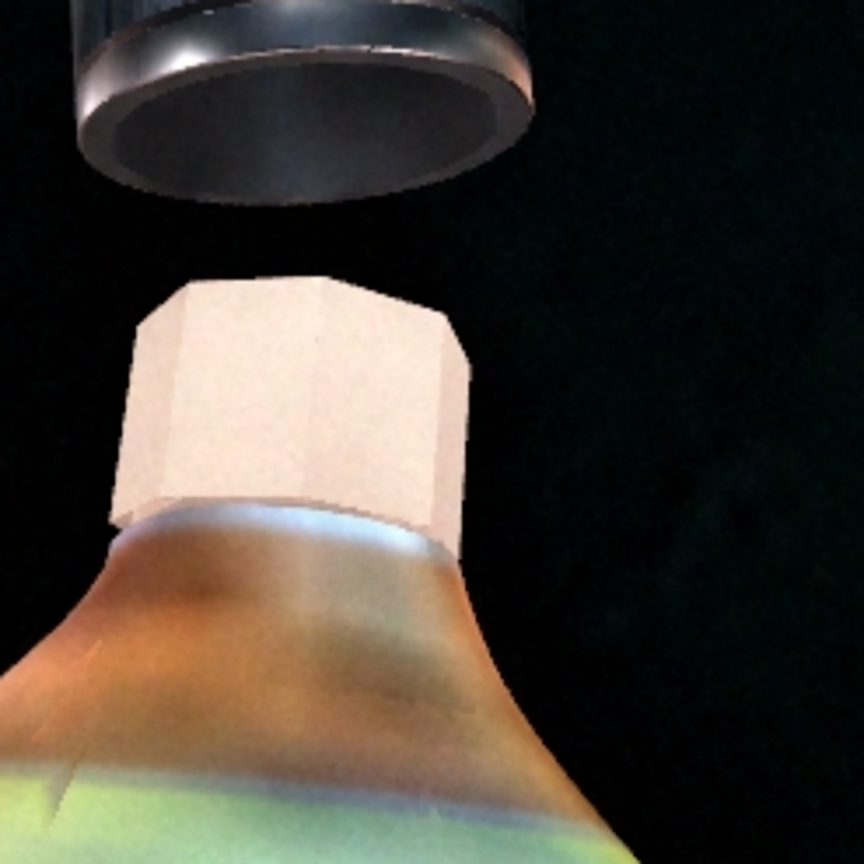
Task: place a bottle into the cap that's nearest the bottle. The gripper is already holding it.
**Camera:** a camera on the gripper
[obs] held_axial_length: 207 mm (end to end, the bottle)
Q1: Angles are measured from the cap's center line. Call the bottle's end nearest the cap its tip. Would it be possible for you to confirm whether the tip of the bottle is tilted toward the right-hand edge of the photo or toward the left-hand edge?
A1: It is tilted toward the right-hand edge.

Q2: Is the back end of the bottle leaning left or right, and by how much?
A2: Left, 8.7°

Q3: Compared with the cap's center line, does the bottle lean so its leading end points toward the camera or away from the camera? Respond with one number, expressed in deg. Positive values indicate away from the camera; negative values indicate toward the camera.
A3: 11.7

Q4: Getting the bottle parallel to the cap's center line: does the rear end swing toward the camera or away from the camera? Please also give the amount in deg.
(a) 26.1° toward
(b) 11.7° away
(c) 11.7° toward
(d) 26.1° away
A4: b

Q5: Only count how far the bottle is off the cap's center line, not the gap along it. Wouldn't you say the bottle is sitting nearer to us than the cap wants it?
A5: No

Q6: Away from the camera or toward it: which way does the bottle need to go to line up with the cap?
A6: toward

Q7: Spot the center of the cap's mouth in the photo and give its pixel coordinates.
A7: (305, 137)

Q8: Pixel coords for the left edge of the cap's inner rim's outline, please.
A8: (112, 150)

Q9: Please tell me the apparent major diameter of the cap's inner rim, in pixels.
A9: 388 px

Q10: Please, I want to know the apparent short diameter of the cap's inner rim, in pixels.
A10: 129 px

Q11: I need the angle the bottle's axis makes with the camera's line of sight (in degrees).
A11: 68.5°

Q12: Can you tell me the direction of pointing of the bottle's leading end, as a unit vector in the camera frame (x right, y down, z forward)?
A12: [0.10, -0.95, 0.30]

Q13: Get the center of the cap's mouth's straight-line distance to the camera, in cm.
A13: 9.4 cm

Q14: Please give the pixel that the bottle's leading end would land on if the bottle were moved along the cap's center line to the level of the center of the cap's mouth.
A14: (295, 184)

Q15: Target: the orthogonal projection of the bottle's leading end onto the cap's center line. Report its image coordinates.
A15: (316, 315)
